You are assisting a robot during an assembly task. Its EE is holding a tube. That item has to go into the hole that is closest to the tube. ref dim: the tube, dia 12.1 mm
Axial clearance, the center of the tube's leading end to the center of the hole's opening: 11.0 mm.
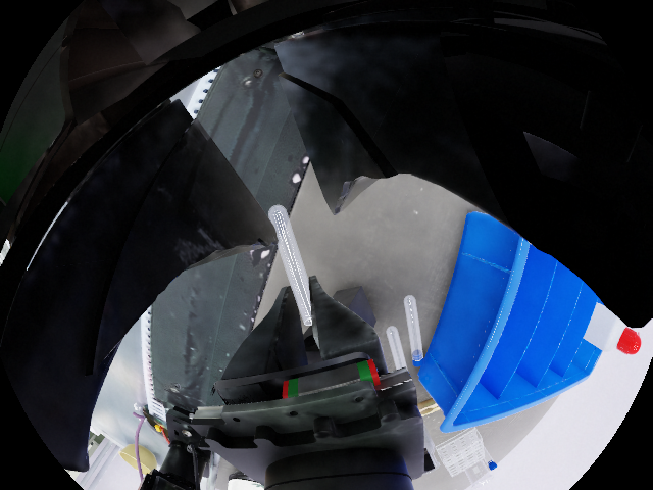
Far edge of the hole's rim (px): (309, 335)
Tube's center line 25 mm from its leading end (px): (300, 285)
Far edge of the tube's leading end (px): (311, 318)
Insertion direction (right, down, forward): [0.41, 0.90, 0.18]
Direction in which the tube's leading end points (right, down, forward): [0.29, 0.95, 0.09]
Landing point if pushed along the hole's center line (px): (320, 334)
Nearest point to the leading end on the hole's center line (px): (304, 326)

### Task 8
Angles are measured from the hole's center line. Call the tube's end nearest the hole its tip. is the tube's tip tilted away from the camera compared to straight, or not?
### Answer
no

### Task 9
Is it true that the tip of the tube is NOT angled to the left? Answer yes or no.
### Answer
no

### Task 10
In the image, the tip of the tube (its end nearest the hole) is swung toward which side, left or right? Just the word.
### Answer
left

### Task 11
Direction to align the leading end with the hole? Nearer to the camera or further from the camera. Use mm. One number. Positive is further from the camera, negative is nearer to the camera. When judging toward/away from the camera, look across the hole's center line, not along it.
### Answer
-2

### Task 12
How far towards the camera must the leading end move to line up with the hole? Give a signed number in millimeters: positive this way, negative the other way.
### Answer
2

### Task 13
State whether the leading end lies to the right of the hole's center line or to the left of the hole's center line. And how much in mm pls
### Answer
7 mm right
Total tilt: 9°
